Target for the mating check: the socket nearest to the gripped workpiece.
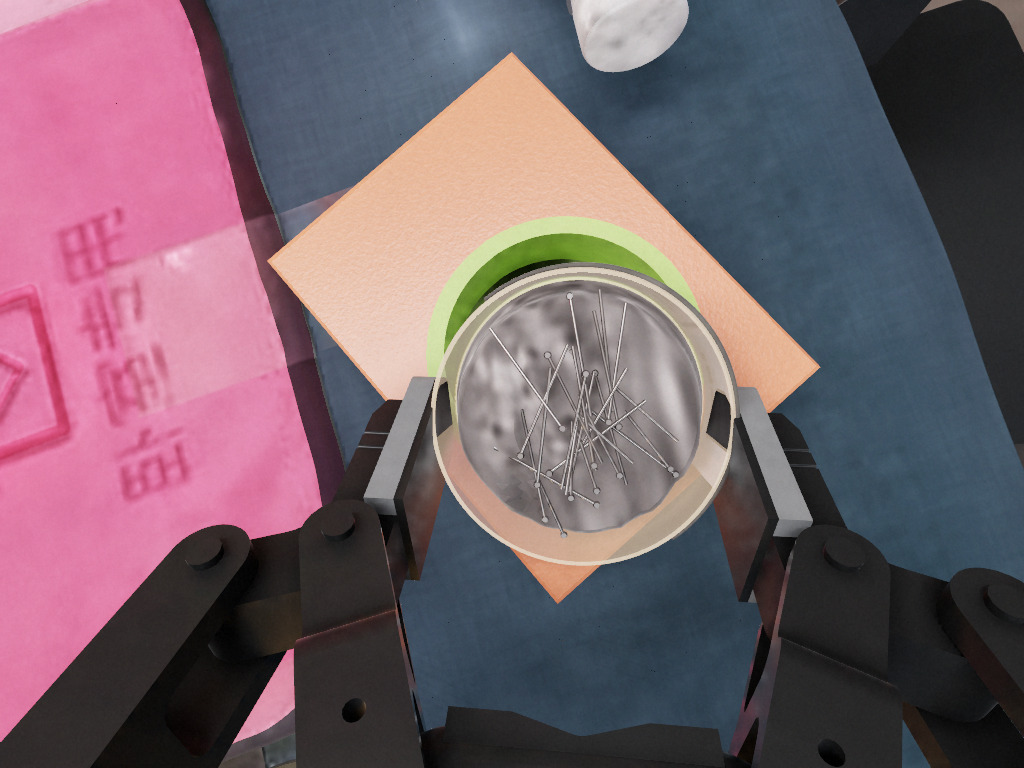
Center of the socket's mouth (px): [564, 350]
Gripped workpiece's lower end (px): [577, 401]
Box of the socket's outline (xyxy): [444, 233, 688, 473]
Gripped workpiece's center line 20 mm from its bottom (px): [579, 416]
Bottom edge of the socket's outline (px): [566, 473]
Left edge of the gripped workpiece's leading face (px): [454, 401]
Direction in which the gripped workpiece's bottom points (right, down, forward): [0.09, -0.12, 0.99]
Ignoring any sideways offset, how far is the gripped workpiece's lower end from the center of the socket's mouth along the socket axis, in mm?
Can't tell exactly when looking along the axis: roughly 0 to 11 mm. A side view would settle it.
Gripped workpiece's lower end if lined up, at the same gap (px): [566, 344]
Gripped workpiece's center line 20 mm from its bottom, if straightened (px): [583, 393]
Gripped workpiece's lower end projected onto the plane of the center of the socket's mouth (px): [575, 404]
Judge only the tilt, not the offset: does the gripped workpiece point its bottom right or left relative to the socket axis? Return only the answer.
Right
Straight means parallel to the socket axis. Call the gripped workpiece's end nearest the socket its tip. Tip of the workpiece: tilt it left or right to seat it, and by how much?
Left by 2°
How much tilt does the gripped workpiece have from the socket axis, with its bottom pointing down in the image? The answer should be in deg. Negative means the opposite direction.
-13
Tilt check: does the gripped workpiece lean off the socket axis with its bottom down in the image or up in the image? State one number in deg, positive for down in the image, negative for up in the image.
-13
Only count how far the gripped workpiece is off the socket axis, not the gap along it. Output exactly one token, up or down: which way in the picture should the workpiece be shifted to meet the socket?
up
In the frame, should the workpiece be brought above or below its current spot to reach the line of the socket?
Above
